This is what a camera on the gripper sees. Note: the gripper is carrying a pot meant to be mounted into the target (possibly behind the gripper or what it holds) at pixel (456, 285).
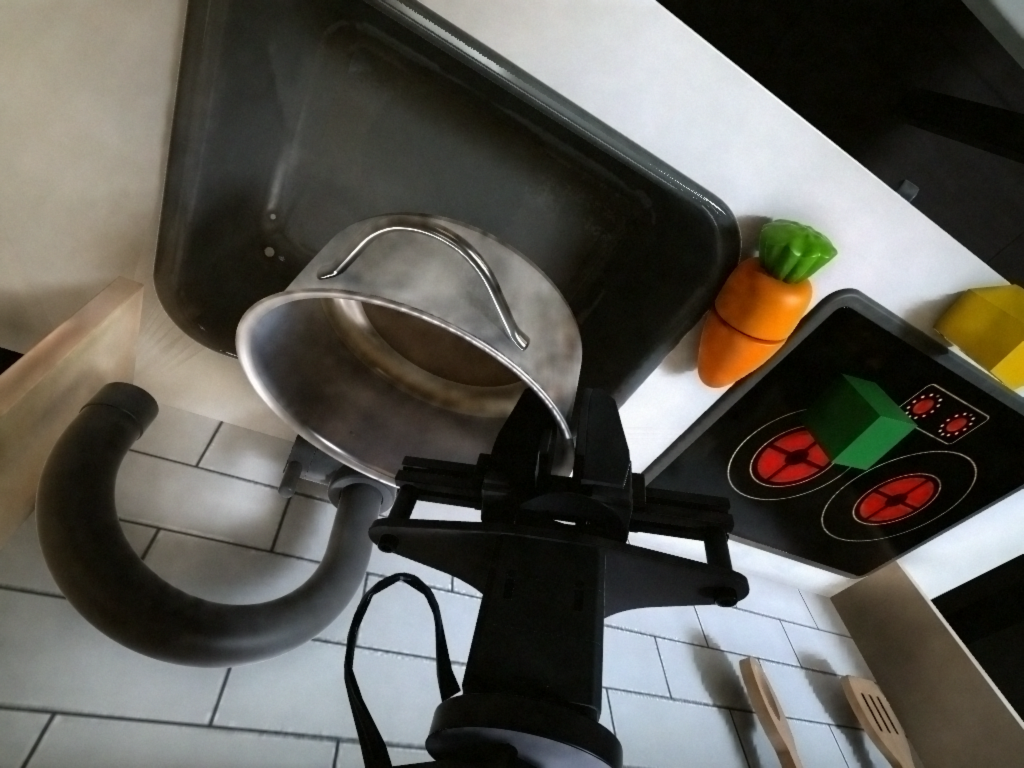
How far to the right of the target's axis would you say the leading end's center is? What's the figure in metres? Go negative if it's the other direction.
-0.001
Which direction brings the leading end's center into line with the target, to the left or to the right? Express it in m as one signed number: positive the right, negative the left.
0.001
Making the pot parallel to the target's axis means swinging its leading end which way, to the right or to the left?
left
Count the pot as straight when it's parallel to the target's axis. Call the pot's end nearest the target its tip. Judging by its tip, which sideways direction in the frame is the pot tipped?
Right
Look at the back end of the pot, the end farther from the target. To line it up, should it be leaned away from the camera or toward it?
Toward it
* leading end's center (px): [453, 322]
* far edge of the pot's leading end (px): [458, 391]
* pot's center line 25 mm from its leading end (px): [431, 367]
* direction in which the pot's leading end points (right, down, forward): [0.27, -0.77, 0.58]
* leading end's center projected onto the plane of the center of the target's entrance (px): [455, 283]
